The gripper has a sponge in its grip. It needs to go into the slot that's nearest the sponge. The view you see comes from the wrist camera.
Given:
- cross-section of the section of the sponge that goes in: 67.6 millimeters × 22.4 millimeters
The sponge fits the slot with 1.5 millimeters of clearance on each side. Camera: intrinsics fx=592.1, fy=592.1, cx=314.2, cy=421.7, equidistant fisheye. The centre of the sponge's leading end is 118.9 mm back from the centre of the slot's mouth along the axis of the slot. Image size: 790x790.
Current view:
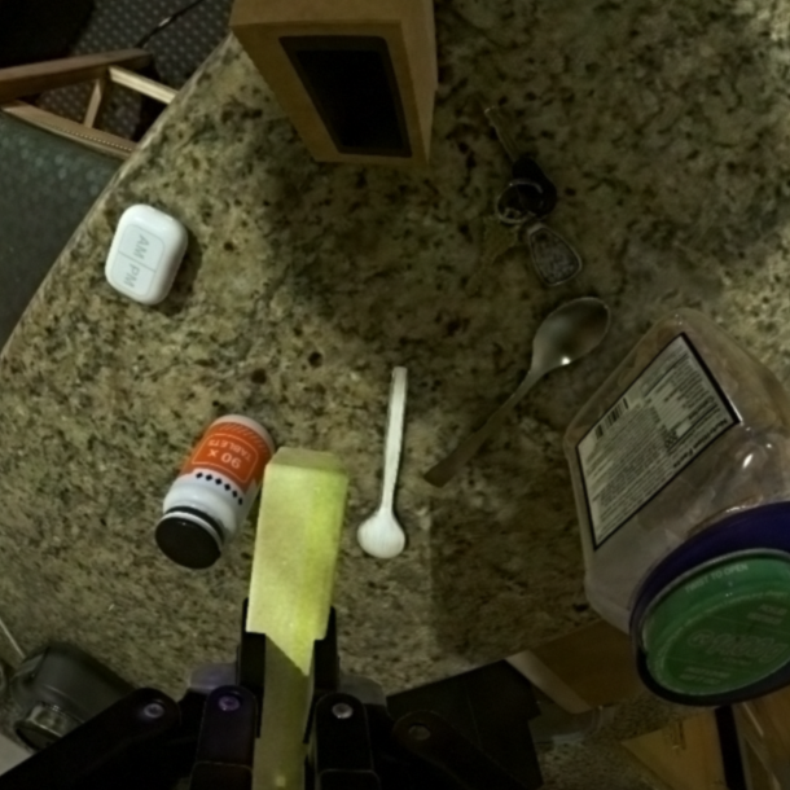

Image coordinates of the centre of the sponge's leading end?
[309, 455]

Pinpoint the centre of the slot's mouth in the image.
[357, 105]

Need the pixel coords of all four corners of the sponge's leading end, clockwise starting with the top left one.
[280, 444], [339, 451], [351, 472], [265, 461]

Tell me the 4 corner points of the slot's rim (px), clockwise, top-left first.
[293, 50], [379, 50], [405, 149], [342, 146]

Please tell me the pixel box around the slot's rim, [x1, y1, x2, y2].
[293, 50, 405, 149]

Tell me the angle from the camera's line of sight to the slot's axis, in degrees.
61.9°

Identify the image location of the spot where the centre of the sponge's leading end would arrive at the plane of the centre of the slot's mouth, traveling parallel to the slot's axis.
[358, 99]

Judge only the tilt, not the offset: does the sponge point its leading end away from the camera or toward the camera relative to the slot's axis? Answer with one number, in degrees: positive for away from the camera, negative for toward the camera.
1.1

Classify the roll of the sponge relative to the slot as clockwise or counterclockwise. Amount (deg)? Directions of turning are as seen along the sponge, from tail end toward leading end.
clockwise, 14.1°

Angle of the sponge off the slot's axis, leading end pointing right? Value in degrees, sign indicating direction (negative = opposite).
-0.8

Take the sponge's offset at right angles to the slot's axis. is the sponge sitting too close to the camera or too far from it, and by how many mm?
too close to the camera, 4.9 mm
